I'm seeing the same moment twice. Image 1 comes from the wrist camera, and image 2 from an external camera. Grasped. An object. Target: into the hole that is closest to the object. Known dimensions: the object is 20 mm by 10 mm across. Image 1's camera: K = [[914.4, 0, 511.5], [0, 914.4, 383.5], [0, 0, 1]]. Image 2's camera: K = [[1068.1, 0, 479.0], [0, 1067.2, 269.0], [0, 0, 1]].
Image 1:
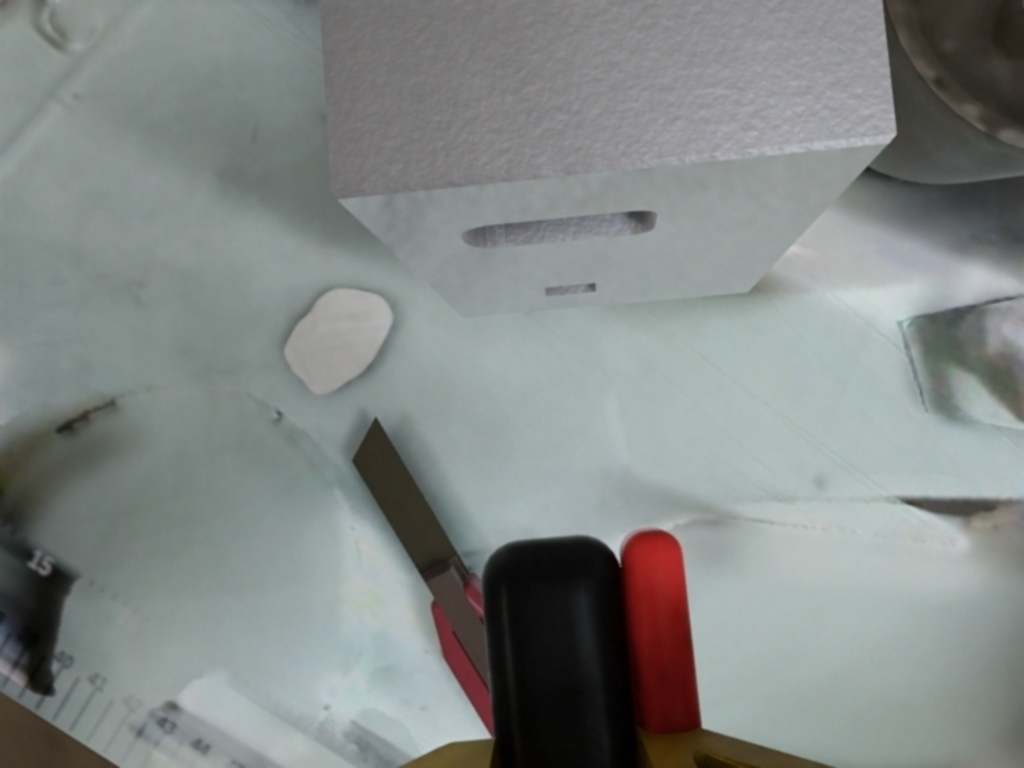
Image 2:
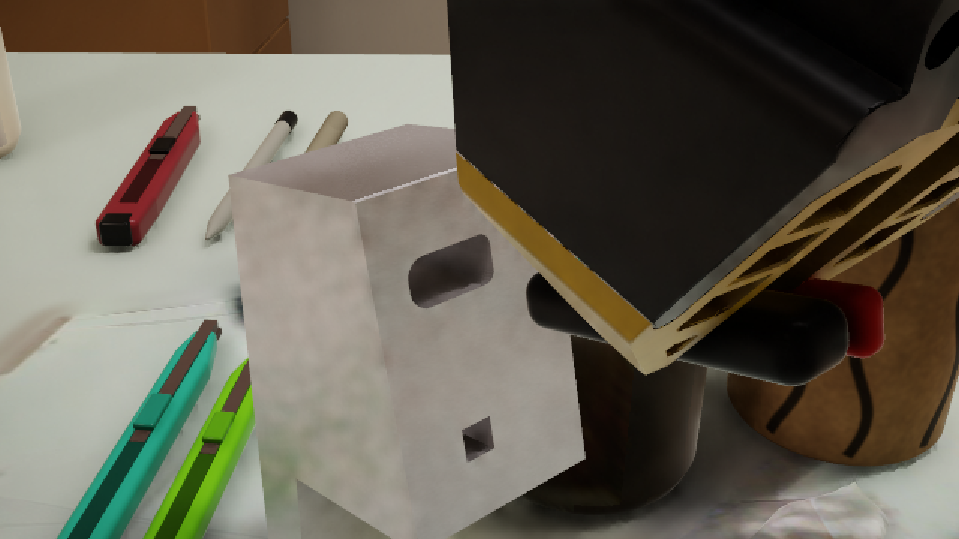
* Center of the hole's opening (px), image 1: (558, 230)
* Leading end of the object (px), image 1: (580, 534)
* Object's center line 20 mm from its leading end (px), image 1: (600, 740)
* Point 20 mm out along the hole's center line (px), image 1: (573, 418)
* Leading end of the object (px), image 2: (561, 285)
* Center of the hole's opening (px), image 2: (451, 271)
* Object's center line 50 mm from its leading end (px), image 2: (818, 333)
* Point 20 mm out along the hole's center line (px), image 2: (519, 290)
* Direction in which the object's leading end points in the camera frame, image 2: [-0.64, -0.12, 0.76]
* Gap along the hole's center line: 31.7 mm
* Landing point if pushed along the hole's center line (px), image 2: (448, 256)
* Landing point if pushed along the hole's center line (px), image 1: (555, 223)
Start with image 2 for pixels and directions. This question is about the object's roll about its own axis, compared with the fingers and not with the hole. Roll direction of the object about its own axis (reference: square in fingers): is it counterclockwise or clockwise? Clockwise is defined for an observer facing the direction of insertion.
Counterclockwise
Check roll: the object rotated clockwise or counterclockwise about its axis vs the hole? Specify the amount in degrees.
Clockwise, 2 degrees
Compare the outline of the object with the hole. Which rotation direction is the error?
Clockwise
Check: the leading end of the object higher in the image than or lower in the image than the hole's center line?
Higher
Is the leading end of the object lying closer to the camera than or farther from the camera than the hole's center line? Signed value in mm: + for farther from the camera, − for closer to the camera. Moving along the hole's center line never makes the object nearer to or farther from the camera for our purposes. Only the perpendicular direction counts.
-1.6
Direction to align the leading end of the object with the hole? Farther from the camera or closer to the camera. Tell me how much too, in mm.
Farther, 1.6 mm
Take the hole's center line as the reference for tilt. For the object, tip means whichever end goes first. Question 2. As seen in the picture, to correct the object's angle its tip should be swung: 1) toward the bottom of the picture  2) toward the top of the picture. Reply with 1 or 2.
2
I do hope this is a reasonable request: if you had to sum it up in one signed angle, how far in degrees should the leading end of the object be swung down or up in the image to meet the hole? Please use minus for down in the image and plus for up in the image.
+3°
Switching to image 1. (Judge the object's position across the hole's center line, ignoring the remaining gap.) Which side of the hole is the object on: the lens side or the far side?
the lens side
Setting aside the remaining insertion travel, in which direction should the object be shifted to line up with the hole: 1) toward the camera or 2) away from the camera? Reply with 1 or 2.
2
